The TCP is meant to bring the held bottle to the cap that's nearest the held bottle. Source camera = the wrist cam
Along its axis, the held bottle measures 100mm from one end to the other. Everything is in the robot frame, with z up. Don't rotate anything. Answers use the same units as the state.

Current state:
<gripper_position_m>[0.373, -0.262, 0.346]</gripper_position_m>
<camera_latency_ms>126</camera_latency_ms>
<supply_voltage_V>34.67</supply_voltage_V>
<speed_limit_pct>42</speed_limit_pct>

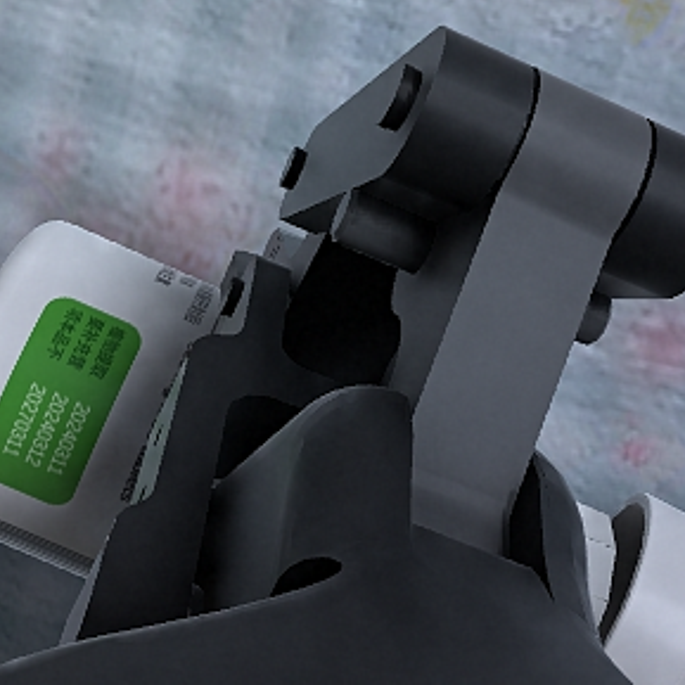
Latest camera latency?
126 ms
